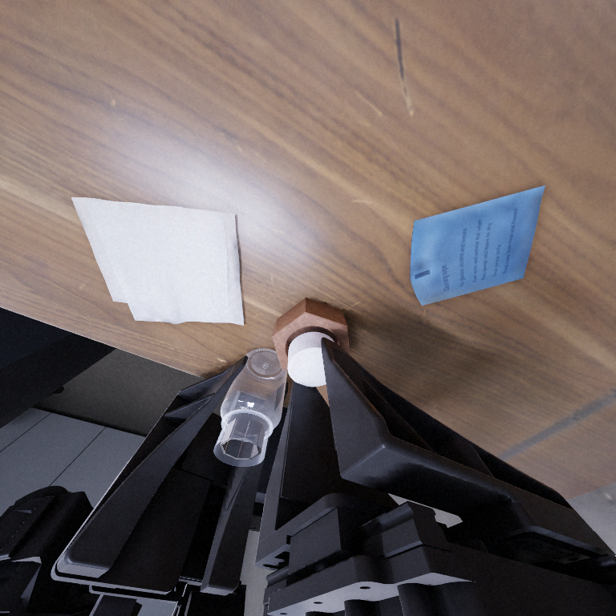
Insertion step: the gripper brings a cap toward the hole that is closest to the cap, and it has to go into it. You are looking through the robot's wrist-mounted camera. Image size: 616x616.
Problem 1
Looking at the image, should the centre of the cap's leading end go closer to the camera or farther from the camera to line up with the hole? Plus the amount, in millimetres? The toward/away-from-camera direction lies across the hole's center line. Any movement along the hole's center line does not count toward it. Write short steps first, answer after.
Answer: Leading end at (312, 351), hole at (312, 349)
Gap along the axis ≈ 2.6 mm
Pushed straight in, it lands at (312, 349)
Its miss has a component of 0.0 px closer to the camera
Scale that way ≈ 1.02 px/mm
Offset = 0.0 / 1.02 = 0.0 mm
So: 0.0 mm
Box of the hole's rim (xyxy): [285, 326, 339, 369]
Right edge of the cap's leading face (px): (336, 349)
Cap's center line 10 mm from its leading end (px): (313, 360)
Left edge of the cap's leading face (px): (288, 352)
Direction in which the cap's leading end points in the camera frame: [-0.05, -0.47, 0.88]
